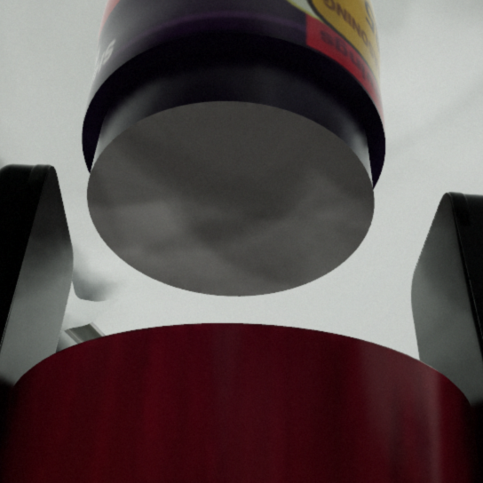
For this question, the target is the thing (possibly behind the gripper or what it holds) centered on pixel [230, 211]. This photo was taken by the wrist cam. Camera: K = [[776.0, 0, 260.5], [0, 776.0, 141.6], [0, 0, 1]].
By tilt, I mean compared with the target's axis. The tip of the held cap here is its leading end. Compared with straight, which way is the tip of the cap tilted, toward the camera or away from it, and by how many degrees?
Toward the camera, 7°
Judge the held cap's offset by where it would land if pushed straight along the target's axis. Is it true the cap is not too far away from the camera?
Yes
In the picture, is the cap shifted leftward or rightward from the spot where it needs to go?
It's shifted rightward.
